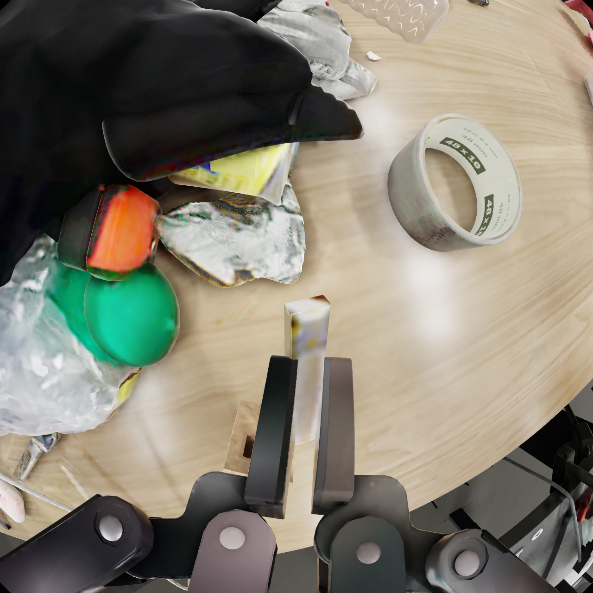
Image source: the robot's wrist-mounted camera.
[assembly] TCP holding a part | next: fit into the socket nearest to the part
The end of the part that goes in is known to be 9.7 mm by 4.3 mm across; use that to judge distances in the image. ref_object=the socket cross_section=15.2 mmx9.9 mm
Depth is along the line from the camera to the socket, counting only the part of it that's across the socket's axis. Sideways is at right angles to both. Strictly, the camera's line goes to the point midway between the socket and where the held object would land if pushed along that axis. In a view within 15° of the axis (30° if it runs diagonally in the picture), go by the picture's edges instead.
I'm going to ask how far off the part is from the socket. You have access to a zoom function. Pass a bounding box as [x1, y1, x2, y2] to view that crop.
[200, 360, 360, 520]
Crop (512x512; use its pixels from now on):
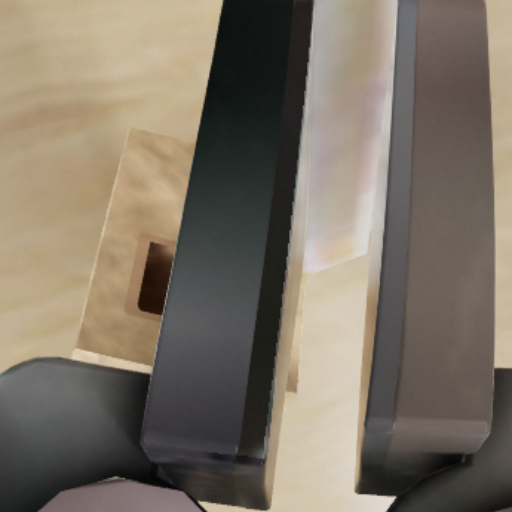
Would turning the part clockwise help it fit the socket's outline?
Yes.
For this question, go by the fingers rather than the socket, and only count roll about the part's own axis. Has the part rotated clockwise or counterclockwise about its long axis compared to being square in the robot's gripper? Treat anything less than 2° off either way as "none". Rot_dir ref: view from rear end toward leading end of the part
counterclockwise
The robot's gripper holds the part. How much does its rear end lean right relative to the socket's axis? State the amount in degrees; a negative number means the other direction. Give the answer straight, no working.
-14
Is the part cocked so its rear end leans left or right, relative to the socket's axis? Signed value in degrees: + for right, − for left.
-14
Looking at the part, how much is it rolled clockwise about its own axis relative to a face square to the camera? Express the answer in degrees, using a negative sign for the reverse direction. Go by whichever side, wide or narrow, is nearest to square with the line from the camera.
-23
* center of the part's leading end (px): [321, 255]
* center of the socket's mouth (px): [205, 288]
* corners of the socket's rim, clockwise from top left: [150, 241], [270, 267], [263, 336], [136, 309]
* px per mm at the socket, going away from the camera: 7.0
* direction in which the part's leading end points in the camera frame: [-0.01, 0.86, 0.52]
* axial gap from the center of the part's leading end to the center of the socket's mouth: 13 mm
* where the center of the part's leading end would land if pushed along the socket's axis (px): [291, 305]
